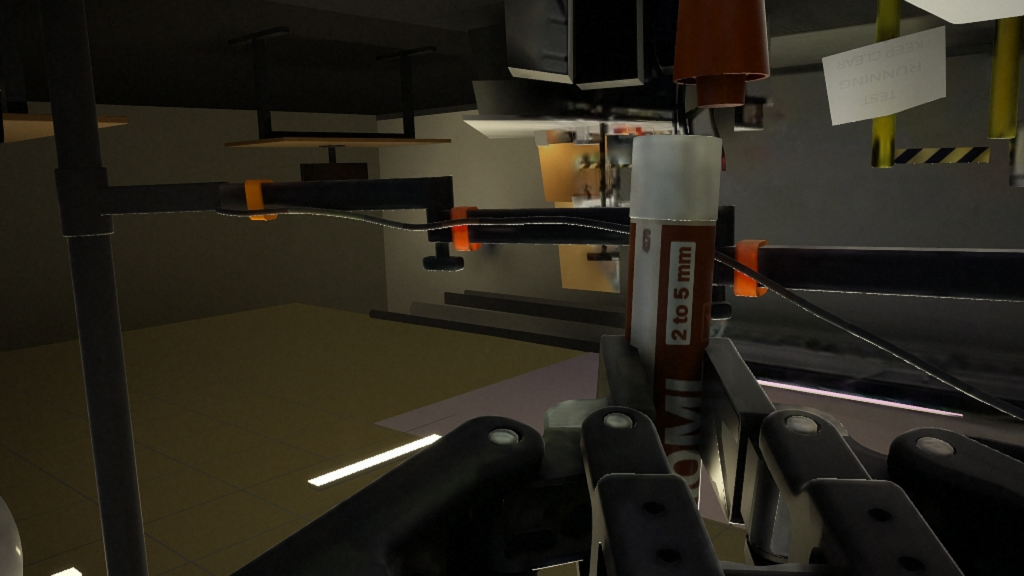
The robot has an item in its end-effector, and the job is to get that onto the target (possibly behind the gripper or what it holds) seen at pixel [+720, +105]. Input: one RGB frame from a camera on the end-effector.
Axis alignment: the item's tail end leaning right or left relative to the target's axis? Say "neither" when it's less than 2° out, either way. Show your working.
Leading end at (677, 137)
50 mm back along its center line: (664, 377)
If it were straight, that would be at (678, 376)
The difference has a component of 13.8 px left
At about 4.8 px/mm, that's 13.8 / 4.8 = 2.9 mm
Its tail end leans asin(2.9 / 50) = 3° that way, so its leading end points right
Final answer: Left
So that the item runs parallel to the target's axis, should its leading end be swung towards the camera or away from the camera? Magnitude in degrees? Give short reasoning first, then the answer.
If it were straight, the item would be seen about 88° from end-on
It's seen about 86° from end-on
Its tail end leans 88 - 86 = 2° towards the camera, so its leading end points away from the camera
Final answer: Towards, 2°
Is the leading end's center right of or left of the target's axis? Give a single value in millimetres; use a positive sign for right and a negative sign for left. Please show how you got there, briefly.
Leading end at (677, 137), target at (720, 105)
Gap along the axis ≈ 5.9 mm
Pushed straight on, it lands at (677, 108)
Its miss has a component of 43.3 px left
Scale that way ≈ 5.11 px/mm
Offset = 43.3 / 5.11 = 8.5 mm
Final answer: -8.5
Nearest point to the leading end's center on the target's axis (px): (720, 135)
